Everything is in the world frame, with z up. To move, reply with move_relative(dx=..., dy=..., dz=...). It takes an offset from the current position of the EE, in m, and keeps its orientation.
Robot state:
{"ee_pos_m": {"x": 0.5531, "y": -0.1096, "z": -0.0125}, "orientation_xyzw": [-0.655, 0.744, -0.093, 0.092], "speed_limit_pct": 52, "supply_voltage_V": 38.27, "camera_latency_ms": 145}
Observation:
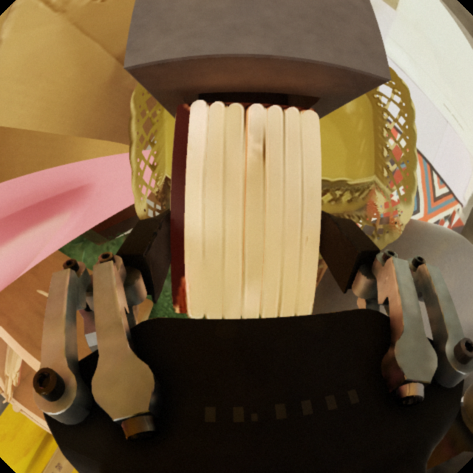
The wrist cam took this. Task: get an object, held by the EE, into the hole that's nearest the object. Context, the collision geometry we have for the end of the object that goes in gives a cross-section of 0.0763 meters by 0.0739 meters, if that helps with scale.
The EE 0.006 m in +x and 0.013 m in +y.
move_relative(dx=0.0060, dy=0.0130, dz=0.0000)
